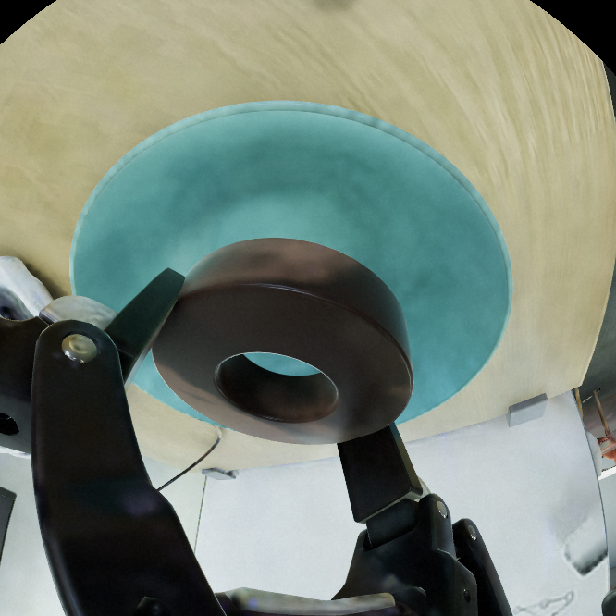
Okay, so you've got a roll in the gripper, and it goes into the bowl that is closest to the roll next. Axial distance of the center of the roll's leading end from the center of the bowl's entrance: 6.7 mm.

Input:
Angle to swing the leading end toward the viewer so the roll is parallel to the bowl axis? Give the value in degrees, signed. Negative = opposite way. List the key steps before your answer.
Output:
If it were straight, the roll would be seen about 51° from end-on
It's seen about 50° from end-on
Its back end leans 51 - 50 = 1° toward the viewer, so its leading end points away from the viewer
Answer: 1

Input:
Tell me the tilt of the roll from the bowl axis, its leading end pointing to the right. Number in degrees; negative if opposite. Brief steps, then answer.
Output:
Leading end at (286, 342)
10 mm back along its center line: (280, 367)
If it were straight, that would be at (283, 368)
The difference has a component of 3.1 px to the left
At about 3.39 px/mm, that's 3.1 / 3.39 = 0.9 mm
Its back end leans asin(0.9 / 10) = 5° that way, so its leading end points to the right
Answer: 5

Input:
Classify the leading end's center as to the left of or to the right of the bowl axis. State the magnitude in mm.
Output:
right, 1.5 mm

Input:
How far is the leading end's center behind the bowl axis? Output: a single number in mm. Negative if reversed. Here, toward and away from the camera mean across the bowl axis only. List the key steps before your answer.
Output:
Leading end at (286, 342), bowl at (280, 357)
Gap along the axis ≈ 6.7 mm
Pushed straight in, it lands at (288, 326)
Its miss has a component of 31.1 px toward the viewer
Scale that way ≈ 1.79 px/mm
Offset = 31.1 / 1.79 = 17.4 mm
Answer: -17.4
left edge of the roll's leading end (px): (177, 322)
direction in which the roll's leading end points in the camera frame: [0.16, -0.77, 0.62]
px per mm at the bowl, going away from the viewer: 1.6
